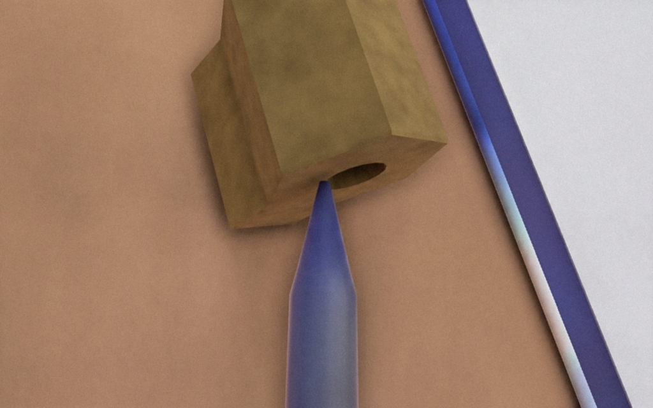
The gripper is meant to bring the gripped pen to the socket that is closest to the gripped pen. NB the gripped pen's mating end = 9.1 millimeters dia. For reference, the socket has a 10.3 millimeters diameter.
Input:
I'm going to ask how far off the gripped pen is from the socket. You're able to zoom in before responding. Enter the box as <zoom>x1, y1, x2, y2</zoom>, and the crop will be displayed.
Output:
<zoom>220, 88, 540, 408</zoom>
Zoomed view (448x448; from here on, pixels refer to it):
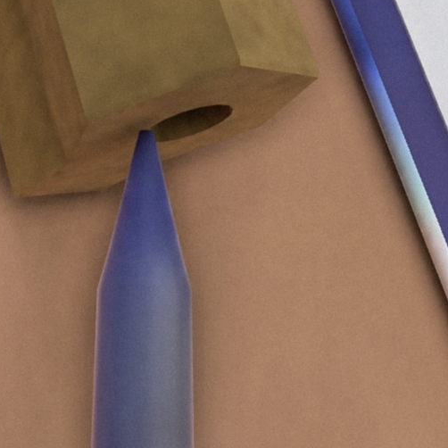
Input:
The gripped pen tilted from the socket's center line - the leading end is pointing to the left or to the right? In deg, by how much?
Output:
17.4 deg right
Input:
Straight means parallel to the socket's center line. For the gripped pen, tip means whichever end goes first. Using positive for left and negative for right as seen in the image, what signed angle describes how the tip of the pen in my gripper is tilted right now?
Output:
-17.4°
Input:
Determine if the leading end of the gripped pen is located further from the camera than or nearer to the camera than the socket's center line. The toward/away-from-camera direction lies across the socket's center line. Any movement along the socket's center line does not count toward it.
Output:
Nearer
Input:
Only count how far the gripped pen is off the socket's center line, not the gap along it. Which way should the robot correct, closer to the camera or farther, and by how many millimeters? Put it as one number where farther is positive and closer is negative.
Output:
+5.7 mm
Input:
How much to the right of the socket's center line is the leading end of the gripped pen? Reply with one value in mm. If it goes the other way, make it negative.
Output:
-4.4
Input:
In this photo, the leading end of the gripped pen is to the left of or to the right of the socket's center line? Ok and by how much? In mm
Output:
4.4 mm left
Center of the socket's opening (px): (187, 124)
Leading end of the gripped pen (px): (146, 131)
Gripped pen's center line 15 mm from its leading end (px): (144, 281)
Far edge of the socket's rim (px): (190, 135)
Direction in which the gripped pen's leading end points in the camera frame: [0.01, -0.98, 0.20]
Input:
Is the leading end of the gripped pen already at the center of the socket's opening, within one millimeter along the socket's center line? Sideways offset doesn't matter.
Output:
Yes
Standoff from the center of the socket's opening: 0.9 mm
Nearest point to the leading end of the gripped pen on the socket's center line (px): (190, 132)
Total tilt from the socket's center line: 17.4 deg
